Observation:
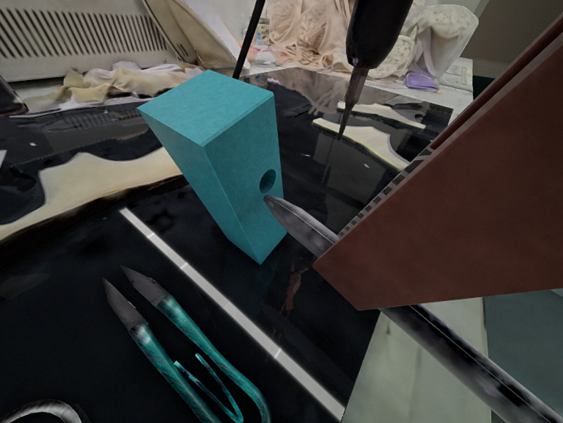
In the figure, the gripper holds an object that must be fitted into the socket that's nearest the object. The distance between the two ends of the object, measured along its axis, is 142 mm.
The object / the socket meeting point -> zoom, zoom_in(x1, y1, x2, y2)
zoom_in(200, 130, 360, 290)
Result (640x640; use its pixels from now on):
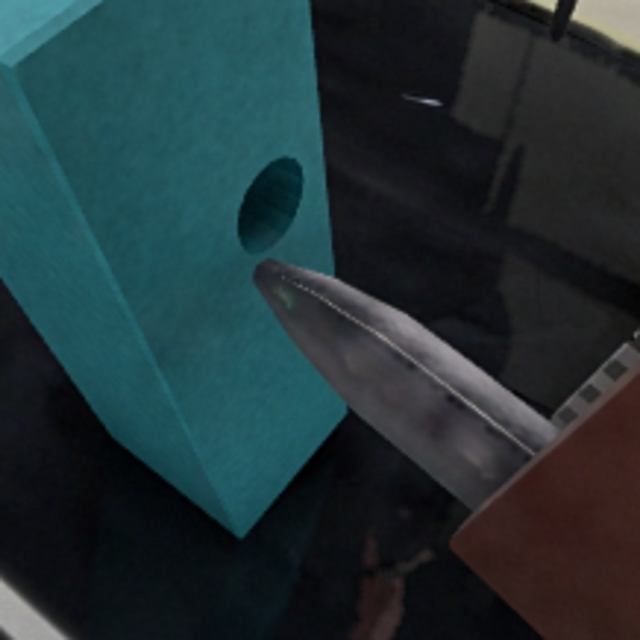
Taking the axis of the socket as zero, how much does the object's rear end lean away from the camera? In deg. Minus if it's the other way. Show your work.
Leading end at (255,265)
20 mm back along its center line: (404,387)
If it were straight, that would be at (416,365)
The difference has a component of 2.7 px away from the camera
At about 2.81 px/mm, that's 2.7 / 2.81 = 1.0 mm
Its rear end leans asin(1.0 / 20) = 3° that way, so its leading end points towards the camera
Final answer: 3
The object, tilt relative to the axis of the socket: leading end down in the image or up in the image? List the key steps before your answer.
Leading end at (255,265)
20 mm back along its center line: (404,387)
If it were straight, that would be at (416,365)
The difference has a component of 25.5 px down in the image
At about 10.64 px/mm, that's 25.5 / 10.64 = 2.4 mm
Its rear end leans asin(2.4 / 20) = 7° that way, so its leading end points up in the image
Final answer: Up
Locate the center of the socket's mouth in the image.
(271,206)
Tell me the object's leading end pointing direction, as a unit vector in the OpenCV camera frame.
[-0.73, -0.60, 0.32]
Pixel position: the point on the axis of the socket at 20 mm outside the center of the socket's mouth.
(434,300)
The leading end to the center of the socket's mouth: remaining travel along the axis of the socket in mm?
1.7 mm
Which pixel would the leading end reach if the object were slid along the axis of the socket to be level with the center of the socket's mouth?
(243,257)
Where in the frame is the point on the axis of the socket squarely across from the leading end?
(284,213)
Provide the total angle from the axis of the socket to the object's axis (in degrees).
7
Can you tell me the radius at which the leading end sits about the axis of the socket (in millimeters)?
6.0
